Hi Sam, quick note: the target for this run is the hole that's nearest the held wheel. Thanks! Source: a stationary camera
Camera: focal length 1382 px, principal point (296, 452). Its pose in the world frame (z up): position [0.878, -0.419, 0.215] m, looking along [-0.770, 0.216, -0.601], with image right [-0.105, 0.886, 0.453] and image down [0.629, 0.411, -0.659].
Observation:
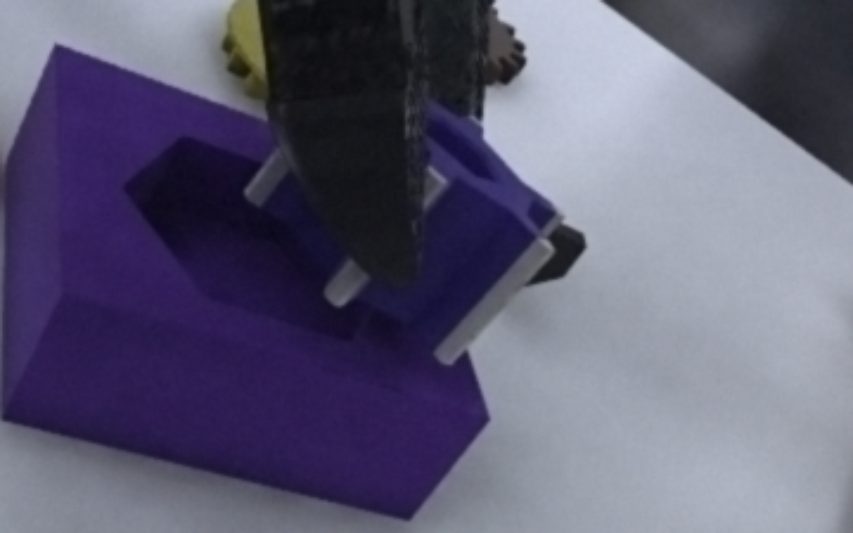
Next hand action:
Swing the held wheel's top 7° left and 10° toward the camera, pivoting on its leading end. Move the held wheel 24.0 mm left and 2.0 mm away from the camera. Then guide it straight in.
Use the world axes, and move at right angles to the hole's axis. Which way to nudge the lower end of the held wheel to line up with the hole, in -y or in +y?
-y
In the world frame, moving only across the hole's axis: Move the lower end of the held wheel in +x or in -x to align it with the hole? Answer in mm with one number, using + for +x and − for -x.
-6.4
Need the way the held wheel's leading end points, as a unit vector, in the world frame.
[0.14, -0.15, -0.98]
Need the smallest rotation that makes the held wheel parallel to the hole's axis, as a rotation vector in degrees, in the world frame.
[9, 8, 0]
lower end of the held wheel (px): (361, 260)
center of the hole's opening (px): (264, 234)
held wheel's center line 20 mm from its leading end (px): (413, 199)
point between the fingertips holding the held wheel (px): (420, 298)
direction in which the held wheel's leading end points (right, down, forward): [-0.59, 0.67, 0.45]
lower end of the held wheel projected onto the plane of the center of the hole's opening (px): (343, 288)
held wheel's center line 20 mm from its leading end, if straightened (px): (402, 198)
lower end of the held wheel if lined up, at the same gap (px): (280, 205)
